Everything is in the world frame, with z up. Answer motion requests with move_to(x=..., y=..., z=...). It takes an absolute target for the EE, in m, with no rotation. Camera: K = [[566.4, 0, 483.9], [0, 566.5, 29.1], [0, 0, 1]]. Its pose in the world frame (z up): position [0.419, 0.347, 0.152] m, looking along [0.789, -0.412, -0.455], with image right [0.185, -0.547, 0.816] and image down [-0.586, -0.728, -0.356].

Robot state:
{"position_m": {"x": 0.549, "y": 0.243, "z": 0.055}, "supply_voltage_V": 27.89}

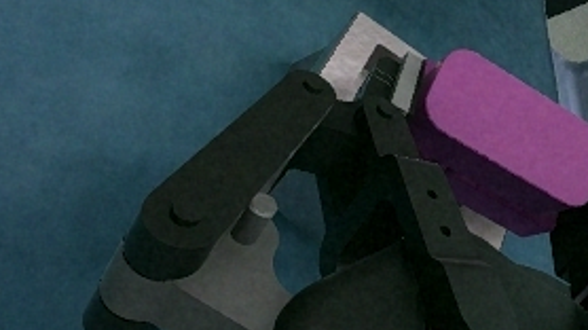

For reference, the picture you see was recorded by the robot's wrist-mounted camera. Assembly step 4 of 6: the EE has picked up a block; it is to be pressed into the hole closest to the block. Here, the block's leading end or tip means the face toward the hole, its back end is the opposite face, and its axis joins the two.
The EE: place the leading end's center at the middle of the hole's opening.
move_to(x=0.560, y=0.253, z=0.044)
